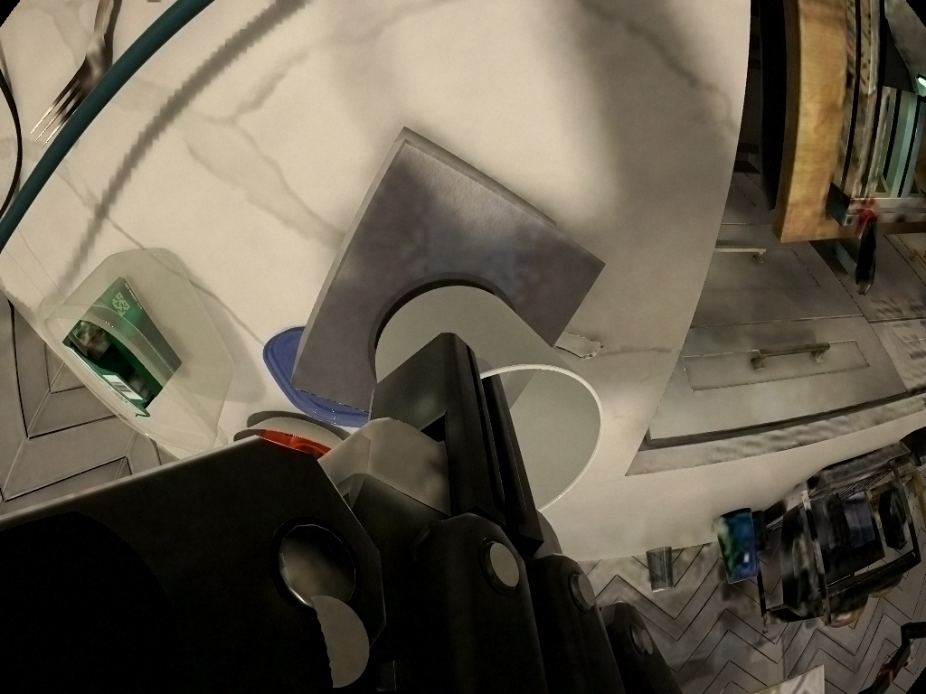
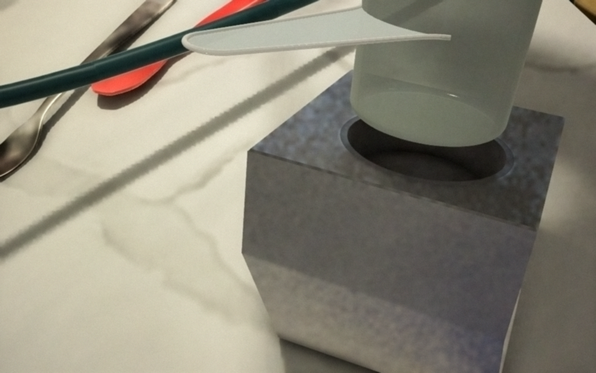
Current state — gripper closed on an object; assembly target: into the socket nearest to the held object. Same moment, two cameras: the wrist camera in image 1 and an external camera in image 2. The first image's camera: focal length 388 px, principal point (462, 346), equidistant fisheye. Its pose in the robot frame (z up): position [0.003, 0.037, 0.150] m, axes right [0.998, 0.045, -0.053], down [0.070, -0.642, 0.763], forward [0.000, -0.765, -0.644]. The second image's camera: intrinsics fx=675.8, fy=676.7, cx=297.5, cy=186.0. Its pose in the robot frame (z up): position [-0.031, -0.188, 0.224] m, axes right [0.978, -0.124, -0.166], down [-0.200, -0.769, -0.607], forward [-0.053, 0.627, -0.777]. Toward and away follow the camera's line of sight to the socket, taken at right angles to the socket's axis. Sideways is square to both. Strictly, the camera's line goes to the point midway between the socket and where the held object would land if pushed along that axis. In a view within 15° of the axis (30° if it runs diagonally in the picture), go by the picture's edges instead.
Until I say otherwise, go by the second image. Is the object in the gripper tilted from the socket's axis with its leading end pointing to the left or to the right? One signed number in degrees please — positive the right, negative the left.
0

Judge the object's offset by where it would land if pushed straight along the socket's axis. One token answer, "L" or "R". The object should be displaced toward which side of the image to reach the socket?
R

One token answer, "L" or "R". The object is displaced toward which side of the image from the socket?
L

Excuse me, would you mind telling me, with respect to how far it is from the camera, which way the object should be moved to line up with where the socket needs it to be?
Nearer the camera

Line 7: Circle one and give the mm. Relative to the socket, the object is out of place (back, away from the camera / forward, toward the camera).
Back, away from the camera, 2 mm

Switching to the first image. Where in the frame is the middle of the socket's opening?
(447, 348)

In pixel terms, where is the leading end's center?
(449, 354)

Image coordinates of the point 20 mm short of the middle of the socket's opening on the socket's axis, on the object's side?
(463, 381)

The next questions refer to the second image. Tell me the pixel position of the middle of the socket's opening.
(426, 143)

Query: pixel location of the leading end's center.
(425, 116)

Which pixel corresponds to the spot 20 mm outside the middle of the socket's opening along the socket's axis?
(438, 78)

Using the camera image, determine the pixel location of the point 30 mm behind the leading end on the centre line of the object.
(446, 14)

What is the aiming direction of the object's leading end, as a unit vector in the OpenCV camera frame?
[-0.10, 0.87, 0.47]

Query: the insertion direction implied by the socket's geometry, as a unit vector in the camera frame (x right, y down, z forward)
[-0.09, 0.87, 0.48]

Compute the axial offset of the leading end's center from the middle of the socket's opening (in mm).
8 mm

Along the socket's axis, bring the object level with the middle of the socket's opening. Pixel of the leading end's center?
(421, 140)

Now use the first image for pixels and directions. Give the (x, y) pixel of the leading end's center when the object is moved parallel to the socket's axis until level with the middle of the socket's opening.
(444, 342)

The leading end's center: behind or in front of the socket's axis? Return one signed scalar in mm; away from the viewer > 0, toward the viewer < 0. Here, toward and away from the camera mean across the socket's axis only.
-2

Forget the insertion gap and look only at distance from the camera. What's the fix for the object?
Move it away from the camera.
